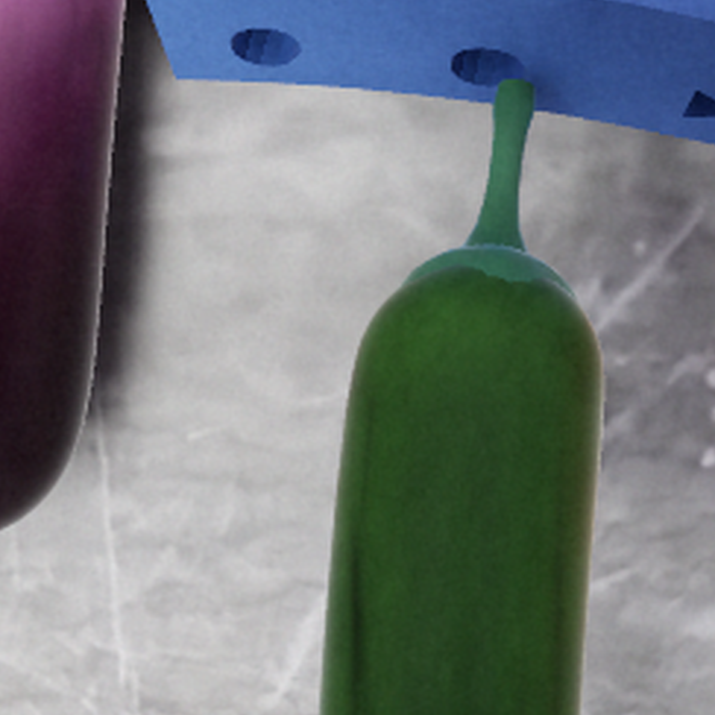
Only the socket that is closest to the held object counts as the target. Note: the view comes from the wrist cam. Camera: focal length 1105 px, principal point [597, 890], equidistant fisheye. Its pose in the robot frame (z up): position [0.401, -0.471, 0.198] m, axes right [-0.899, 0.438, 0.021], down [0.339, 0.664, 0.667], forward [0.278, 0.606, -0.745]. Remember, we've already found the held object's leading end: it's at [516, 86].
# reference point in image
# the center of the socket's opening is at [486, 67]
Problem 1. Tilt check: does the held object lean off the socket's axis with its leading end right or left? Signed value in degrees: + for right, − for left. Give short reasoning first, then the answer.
Leading end at [516, 86]
50 mm back along its center line: [474, 486]
If it were straight, that would be at [449, 483]
The difference has a component of 25.2 px right
At about 9.31 px/mm, that's 25.2 / 9.31 = 2.7 mm
Its tail end leans asin(2.7 / 50) = 3° that way, so its leading end points left
=> -3
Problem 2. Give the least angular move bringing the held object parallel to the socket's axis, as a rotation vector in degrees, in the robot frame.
[1, 1, -3]
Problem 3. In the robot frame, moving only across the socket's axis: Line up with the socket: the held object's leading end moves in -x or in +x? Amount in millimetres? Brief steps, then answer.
Move right ≈ -3.8 mm, along [-0.79, 0.61, -0.06]
Move away from the camera ≈ -0.2 mm, along [0.36, 0.39, -0.85]
x: -3.8 × -0.79 + -0.2 × 0.36 = 2.9 mm
=> +x, 2.9 mm
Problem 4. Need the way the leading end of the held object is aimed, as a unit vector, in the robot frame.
[-0.45, -0.73, -0.52]
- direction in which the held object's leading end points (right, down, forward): [0.08, -0.98, -0.18]
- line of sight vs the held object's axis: 59 degrees
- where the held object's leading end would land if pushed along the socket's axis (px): [519, 73]
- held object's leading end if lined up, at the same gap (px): [483, 81]
